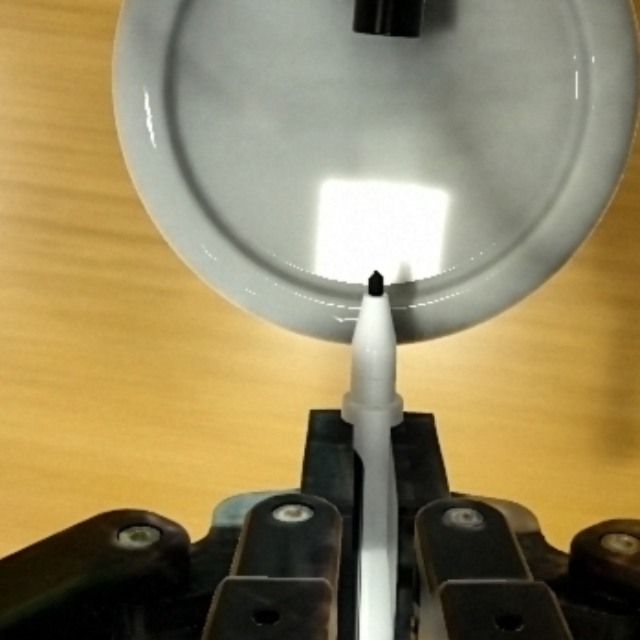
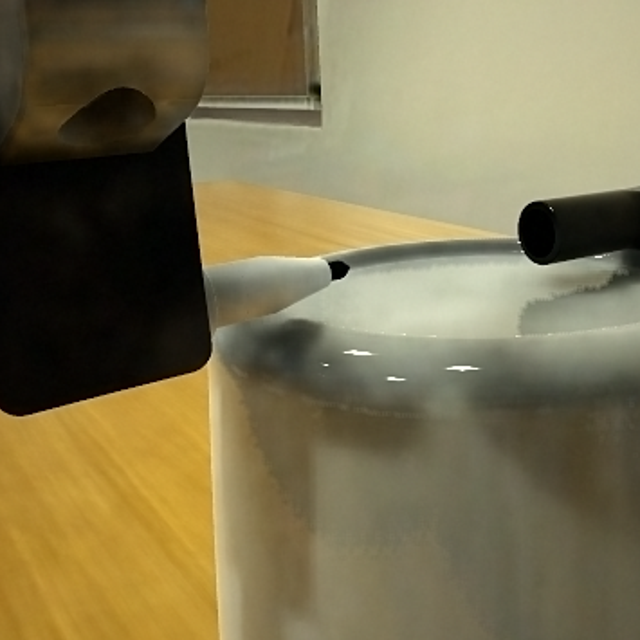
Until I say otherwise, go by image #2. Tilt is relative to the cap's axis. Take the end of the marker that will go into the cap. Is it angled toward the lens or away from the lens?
Away from the lens
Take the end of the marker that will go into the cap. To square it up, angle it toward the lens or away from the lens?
Toward the lens
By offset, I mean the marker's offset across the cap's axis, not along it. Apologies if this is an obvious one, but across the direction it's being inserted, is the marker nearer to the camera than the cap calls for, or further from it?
nearer
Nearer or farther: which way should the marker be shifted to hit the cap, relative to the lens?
Farther
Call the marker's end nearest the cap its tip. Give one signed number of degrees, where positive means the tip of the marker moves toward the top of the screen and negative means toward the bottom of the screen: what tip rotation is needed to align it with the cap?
-2
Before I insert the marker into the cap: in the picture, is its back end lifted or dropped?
Dropped
